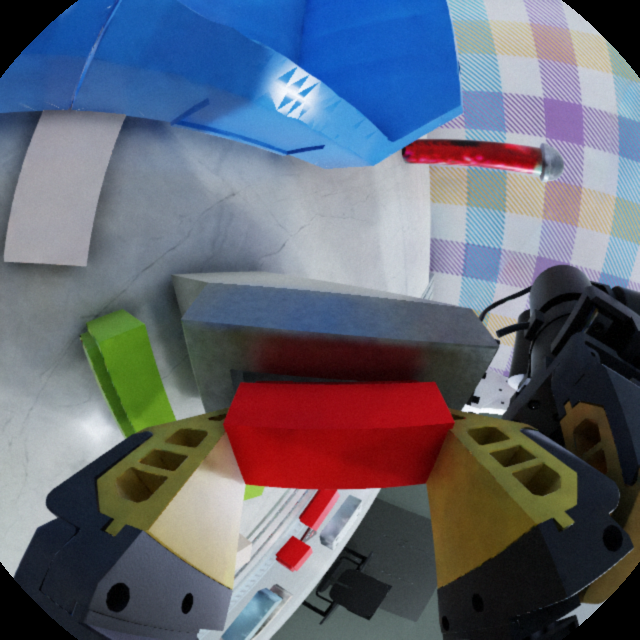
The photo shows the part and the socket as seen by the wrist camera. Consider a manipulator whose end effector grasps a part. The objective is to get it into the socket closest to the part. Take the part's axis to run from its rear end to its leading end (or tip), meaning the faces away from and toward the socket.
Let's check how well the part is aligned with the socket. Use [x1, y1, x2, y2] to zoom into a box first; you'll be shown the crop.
[180, 210, 520, 550]
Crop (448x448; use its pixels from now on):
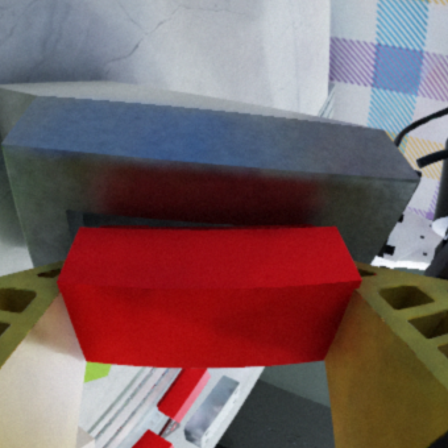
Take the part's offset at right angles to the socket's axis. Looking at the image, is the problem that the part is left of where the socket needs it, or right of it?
It's right of it.
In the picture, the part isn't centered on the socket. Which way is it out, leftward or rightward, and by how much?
Rightward, 6.9 mm
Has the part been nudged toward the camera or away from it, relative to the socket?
Toward it
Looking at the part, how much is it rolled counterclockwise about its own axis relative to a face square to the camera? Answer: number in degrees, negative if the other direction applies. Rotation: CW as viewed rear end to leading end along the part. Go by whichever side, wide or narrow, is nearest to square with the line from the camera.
-3
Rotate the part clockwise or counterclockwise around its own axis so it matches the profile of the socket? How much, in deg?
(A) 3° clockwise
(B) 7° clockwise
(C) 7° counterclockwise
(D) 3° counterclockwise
B
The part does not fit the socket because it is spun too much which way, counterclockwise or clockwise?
counterclockwise
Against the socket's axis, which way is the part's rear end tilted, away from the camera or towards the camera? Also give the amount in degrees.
9° towards
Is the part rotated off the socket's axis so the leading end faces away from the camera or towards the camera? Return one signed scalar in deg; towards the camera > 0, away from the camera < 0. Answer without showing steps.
-9
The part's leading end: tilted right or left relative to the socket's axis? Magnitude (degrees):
1° right
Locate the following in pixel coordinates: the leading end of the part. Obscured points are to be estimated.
(207, 263)
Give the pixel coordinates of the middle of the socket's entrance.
(182, 260)
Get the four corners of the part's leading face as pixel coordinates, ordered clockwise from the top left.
(94, 223), (320, 222), (302, 291), (108, 292)
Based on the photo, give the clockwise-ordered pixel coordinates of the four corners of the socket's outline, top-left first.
(65, 209), (306, 228), (274, 293), (78, 280)
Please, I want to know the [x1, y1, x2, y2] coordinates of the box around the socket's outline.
[65, 209, 306, 293]
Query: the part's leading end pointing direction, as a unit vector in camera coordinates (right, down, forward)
[0.03, -0.42, 0.91]
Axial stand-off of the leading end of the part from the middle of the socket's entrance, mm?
4.0 mm
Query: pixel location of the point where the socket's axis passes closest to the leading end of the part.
(182, 271)
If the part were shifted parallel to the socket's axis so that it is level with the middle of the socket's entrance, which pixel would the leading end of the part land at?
(207, 252)
